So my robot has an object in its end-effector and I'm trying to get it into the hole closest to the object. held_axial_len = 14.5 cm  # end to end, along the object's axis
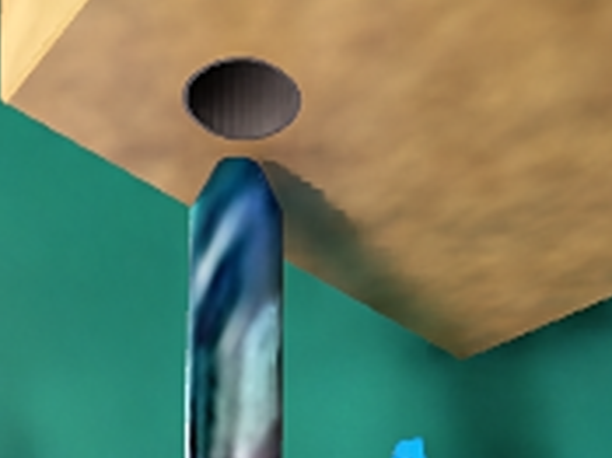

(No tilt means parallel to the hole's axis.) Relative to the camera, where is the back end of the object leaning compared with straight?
Away from the camera
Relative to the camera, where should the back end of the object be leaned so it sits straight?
Toward the camera
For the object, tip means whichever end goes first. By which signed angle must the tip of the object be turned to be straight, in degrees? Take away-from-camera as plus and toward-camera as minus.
+3.4°
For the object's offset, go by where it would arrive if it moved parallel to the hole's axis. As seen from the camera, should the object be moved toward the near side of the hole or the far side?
near
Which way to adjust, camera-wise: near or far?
Near.
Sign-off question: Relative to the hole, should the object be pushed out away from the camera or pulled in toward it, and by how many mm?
In toward the camera, 8.4 mm
